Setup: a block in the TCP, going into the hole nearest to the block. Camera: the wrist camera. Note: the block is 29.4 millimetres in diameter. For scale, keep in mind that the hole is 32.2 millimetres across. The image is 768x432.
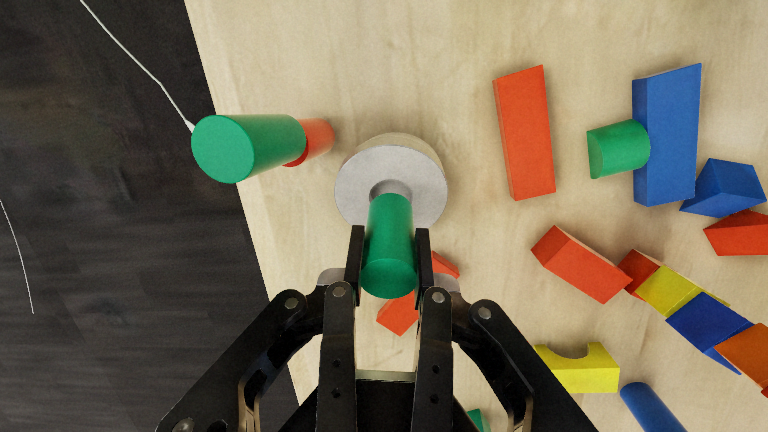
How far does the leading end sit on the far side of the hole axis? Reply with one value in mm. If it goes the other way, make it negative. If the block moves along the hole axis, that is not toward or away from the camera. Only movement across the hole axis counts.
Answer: -4.0

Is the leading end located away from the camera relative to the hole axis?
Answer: No

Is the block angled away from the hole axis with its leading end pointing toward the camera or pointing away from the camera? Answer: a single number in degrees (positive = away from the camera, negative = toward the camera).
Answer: +2.1

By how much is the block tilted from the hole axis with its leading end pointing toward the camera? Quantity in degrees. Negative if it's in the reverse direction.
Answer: -2.1

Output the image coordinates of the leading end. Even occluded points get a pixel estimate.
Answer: (390, 211)

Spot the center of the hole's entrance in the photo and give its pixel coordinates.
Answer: (390, 198)

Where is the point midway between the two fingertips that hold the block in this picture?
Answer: (389, 238)

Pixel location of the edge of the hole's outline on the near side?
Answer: (391, 179)

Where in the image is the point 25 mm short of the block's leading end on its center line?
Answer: (389, 235)

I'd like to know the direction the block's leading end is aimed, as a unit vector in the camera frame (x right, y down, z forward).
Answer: [0.04, -0.58, 0.81]

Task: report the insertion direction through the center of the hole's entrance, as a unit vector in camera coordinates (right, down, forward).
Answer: [0.03, -0.61, 0.79]

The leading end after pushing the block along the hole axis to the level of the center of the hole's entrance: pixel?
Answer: (390, 193)
